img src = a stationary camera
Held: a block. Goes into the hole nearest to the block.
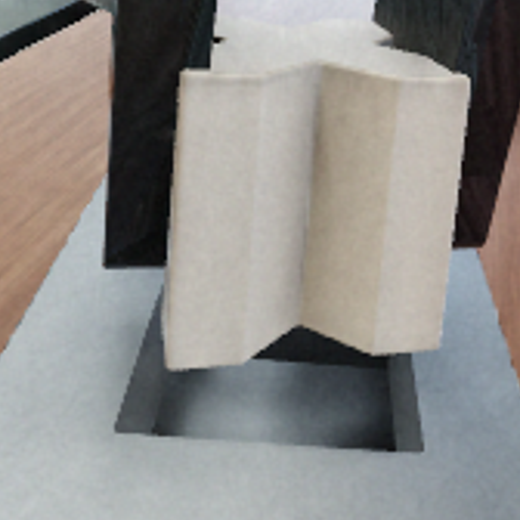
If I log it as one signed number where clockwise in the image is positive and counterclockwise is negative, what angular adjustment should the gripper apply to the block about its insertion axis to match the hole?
14.6°

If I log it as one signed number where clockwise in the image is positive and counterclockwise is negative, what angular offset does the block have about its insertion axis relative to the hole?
-14.6°

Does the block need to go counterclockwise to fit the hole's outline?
No

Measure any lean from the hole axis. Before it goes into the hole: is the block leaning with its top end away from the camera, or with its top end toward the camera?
away

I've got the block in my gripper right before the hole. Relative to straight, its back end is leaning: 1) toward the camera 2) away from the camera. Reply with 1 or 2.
2

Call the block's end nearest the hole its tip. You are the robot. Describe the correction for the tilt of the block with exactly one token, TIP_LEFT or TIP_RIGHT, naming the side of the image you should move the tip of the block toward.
TIP_RIGHT

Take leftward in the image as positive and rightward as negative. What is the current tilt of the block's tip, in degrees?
1.7°
